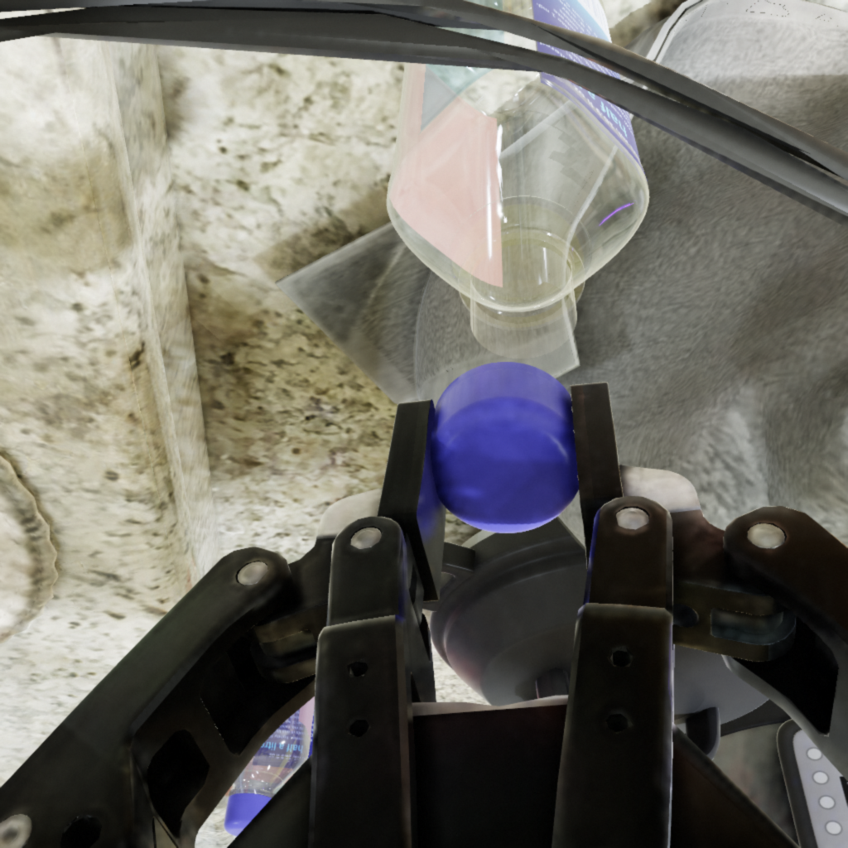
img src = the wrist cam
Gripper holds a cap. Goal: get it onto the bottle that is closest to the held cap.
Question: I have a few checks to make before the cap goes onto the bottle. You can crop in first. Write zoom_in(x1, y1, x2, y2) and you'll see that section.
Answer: zoom_in(310, 240, 640, 570)
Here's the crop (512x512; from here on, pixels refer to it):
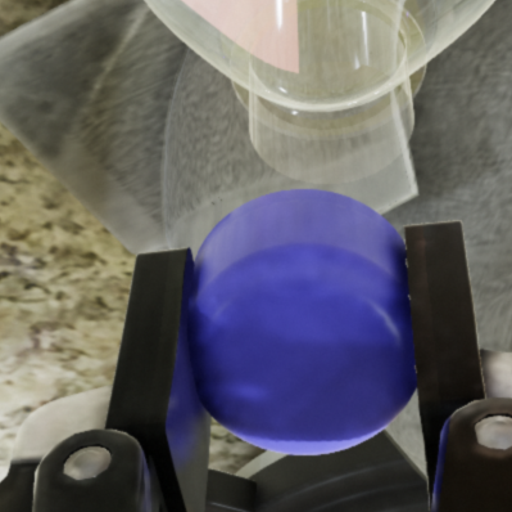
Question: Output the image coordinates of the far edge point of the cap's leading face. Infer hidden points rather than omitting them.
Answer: [307, 387]
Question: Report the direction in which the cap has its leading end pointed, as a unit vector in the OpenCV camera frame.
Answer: [0.08, -0.47, 0.88]
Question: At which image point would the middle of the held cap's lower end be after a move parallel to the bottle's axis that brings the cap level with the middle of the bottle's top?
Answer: [298, 126]
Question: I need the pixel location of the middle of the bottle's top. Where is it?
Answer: [331, 126]
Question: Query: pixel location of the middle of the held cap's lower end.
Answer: [302, 291]
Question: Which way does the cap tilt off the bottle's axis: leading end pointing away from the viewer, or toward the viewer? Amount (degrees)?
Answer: 21 degrees away
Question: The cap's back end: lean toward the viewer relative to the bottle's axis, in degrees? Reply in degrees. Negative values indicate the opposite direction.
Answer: 21
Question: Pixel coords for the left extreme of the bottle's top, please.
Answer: [248, 130]
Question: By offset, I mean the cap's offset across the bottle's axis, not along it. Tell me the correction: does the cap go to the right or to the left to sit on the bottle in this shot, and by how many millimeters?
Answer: To the right, 5.0 millimeters
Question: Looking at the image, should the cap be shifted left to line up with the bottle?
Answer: No
